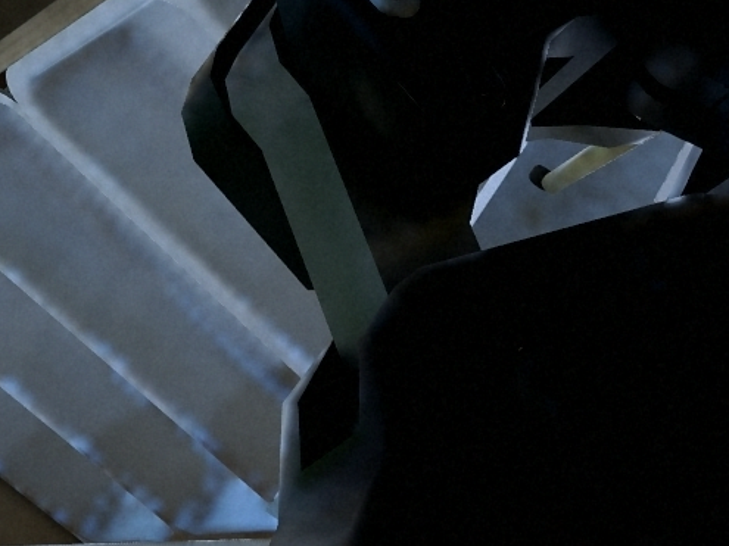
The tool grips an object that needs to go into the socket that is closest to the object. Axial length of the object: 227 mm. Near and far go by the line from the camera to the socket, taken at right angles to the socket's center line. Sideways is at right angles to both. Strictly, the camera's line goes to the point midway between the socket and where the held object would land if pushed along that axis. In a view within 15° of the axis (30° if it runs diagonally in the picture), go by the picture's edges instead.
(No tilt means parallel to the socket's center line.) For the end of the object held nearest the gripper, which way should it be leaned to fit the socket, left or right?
left
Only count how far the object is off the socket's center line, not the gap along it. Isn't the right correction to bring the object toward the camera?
No
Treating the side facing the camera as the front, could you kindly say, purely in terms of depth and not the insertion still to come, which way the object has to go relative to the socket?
Toward the back
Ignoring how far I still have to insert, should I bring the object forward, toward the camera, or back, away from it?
I should bring it back.
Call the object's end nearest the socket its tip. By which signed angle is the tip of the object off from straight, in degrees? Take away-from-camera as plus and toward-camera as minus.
+6°
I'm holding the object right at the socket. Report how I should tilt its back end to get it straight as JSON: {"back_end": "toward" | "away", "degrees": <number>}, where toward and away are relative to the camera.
{"back_end": "away", "degrees": 6}
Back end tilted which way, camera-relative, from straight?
Toward the camera.
